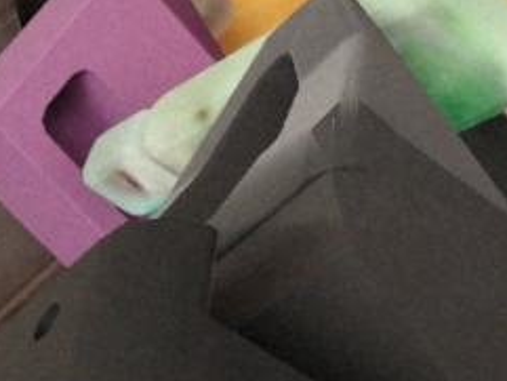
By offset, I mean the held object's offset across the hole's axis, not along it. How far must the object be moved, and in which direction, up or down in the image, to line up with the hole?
8.8 mm up
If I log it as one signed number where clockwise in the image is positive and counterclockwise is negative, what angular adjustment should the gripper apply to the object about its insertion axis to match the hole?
9°
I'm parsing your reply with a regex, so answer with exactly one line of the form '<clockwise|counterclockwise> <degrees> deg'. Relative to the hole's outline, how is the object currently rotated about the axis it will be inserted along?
counterclockwise 9 deg
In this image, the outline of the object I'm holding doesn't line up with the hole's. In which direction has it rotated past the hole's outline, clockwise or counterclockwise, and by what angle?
Counterclockwise, 9°.
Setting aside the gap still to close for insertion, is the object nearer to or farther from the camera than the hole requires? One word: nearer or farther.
nearer
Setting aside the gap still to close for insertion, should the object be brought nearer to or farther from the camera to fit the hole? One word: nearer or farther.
farther
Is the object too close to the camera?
Yes.
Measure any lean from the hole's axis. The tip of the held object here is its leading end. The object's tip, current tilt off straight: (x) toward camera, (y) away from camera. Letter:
x
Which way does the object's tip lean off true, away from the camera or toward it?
Toward
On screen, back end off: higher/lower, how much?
Higher, 11°
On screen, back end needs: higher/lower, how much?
Lower, 11°
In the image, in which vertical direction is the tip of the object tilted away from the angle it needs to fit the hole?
Down
